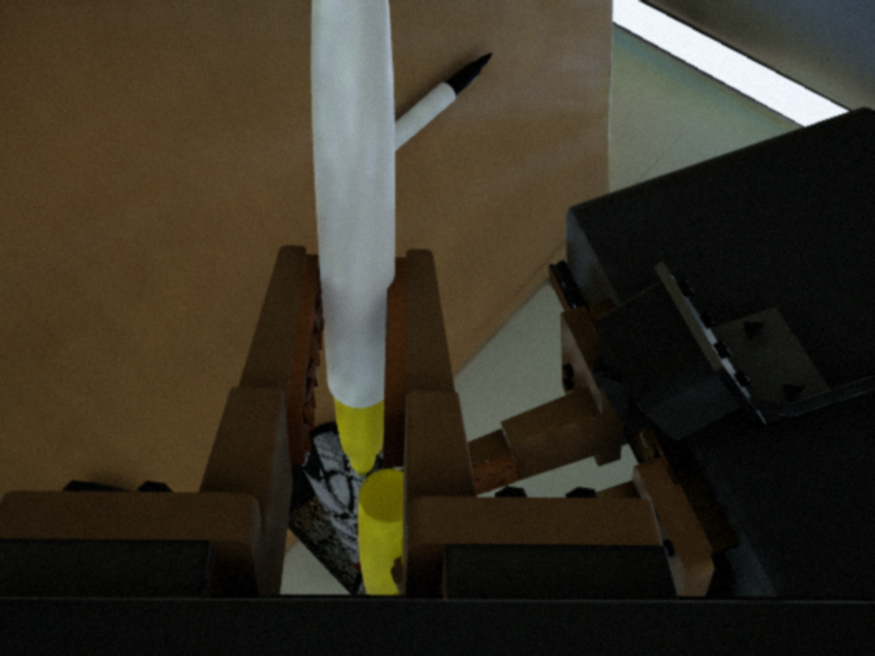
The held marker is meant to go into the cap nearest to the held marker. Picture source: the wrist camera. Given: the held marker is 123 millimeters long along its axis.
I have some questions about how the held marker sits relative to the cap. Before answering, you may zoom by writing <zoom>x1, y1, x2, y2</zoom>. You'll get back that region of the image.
<zoom>270, 390, 430, 550</zoom>
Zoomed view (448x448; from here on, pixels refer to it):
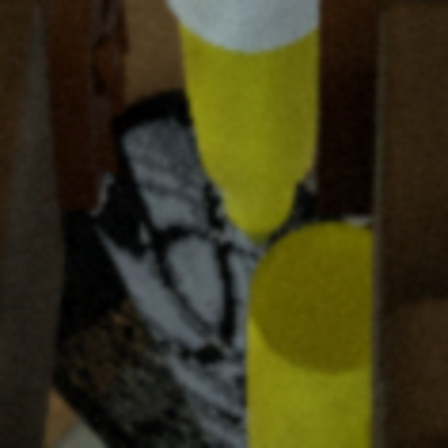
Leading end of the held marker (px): (259, 239)
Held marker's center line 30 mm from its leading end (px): (254, 29)
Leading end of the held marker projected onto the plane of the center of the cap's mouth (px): (259, 263)
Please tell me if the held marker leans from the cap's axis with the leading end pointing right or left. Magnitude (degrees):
0 degrees
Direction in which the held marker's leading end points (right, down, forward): [-0.05, 0.61, 0.79]
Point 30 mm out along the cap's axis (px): (340, 94)
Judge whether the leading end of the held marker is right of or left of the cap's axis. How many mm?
Left, 5.8 mm
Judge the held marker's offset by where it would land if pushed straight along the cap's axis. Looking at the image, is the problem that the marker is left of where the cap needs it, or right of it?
It's left of it.
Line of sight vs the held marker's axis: 28 degrees
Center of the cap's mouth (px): (332, 296)
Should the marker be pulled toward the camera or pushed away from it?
pulled
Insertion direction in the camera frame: [-0.06, 0.61, 0.79]
